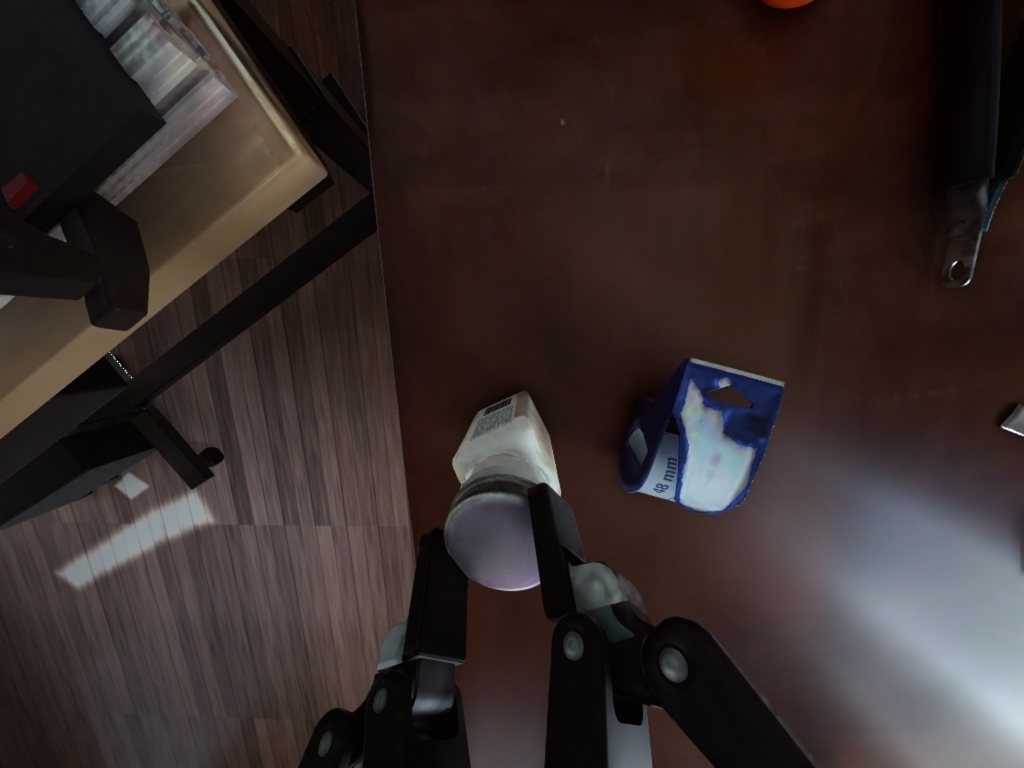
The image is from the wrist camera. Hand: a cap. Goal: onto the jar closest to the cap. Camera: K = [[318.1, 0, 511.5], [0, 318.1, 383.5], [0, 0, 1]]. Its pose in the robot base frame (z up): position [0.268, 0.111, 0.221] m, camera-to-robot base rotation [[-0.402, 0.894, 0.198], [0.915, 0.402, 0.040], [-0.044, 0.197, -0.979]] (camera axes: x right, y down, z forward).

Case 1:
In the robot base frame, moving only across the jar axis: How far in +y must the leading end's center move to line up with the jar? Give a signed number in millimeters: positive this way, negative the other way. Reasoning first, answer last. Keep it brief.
Move right ≈ -2.1 mm, along [-0.31, 0.95, 0.00]
Move away from the camera ≈ -0.2 mm, along [0.95, 0.31, 0.00]
y: -2.1 × 0.95 + -0.2 × 0.31 = -2.1 mm
So: -2.1
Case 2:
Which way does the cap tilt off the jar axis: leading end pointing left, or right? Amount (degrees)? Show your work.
Leading end at (506, 523)
10 mm back along its center line: (501, 544)
If it were straight, that would be at (504, 541)
The difference has a component of 2.7 px left
At about 2.85 px/mm, that's 2.7 / 2.85 = 0.9 mm
Its tail end leans asin(0.9 / 10) = 5° that way, so its leading end points right
So: Right, 5 degrees
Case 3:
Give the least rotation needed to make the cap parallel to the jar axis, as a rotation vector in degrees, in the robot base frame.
[-3, -8, 0]
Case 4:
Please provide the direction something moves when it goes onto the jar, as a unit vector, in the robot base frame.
[0.00, 0.00, -1.00]
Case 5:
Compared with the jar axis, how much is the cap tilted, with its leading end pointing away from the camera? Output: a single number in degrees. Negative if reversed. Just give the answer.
-7
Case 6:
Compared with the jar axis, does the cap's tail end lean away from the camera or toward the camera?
Away
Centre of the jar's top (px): (502, 508)
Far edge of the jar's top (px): (498, 550)
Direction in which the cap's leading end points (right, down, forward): [0.15, -0.30, 0.94]
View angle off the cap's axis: 42 degrees
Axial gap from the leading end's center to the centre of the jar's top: 9.2 mm
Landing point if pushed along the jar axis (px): (507, 509)
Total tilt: 9 degrees
